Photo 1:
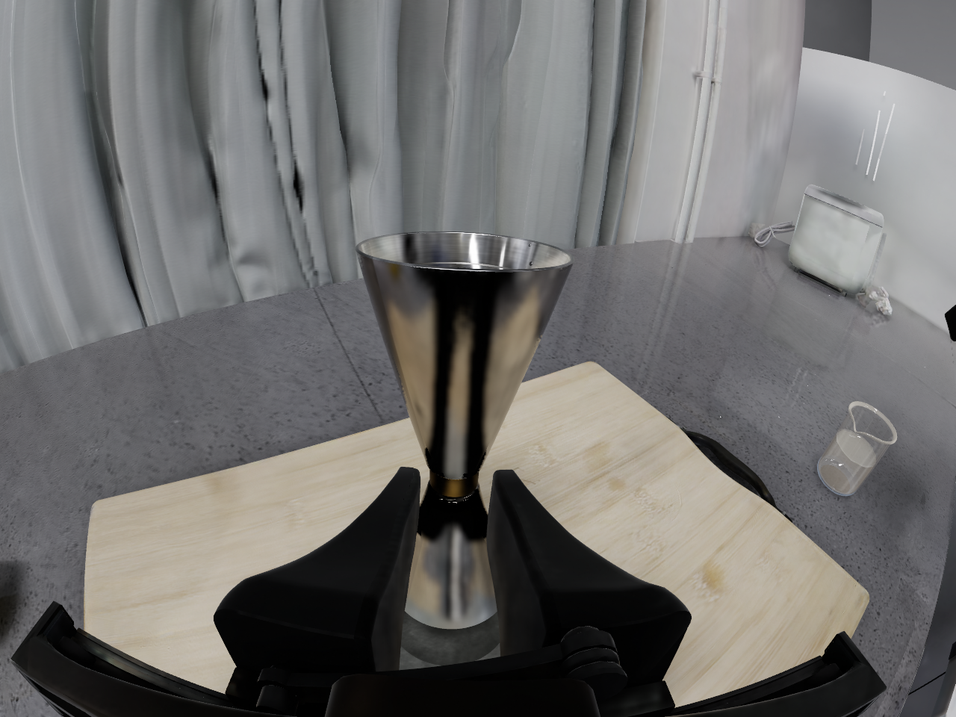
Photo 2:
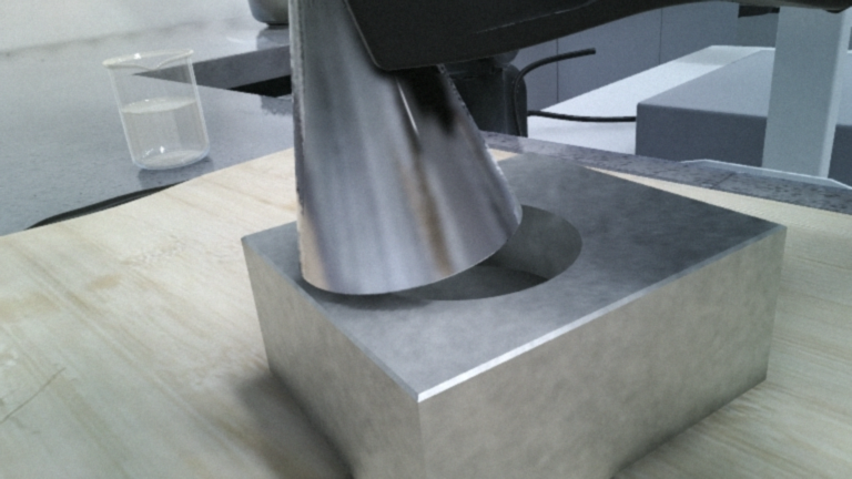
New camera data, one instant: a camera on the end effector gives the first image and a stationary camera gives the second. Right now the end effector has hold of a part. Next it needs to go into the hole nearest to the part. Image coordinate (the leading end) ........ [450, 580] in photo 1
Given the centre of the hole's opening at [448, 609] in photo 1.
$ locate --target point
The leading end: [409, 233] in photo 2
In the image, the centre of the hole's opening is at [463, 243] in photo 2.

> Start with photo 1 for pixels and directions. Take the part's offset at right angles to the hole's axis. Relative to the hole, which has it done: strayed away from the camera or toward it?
away

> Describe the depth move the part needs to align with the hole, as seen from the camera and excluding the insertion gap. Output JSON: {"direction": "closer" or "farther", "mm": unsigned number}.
{"direction": "closer", "mm": 10.0}

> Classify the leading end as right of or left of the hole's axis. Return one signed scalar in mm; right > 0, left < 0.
+0.6

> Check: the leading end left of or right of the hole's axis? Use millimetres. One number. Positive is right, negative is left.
+0.6

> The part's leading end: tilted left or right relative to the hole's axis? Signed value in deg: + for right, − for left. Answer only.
-0.6

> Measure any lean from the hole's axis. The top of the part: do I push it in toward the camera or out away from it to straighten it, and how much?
In toward the camera, 8.6 degrees

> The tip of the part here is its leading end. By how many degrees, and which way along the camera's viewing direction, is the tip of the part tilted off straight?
8.6° toward the camera
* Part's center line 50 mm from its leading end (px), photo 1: [454, 477]
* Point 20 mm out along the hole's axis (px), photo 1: [448, 585]
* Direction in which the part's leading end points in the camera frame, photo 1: [-0.06, 0.91, 0.41]
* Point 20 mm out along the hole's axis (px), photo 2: [455, 139]
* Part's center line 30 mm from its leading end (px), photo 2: [364, 71]
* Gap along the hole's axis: 3.9 mm
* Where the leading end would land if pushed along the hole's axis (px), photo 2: [411, 252]
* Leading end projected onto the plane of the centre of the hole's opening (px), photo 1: [450, 585]
